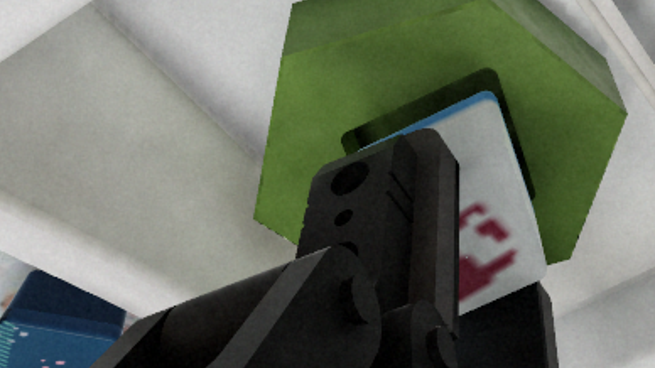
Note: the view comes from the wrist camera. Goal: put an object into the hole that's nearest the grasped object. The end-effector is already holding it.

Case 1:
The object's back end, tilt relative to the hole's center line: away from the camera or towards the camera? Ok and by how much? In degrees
towards, 1°

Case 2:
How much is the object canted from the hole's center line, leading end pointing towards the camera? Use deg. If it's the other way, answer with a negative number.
-1

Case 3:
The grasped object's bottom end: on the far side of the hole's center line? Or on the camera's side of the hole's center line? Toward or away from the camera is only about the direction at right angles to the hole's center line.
far side
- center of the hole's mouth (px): [438, 169]
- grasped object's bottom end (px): [440, 182]
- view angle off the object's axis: 39°
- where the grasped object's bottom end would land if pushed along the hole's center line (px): [440, 177]
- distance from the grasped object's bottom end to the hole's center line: 2.0 mm
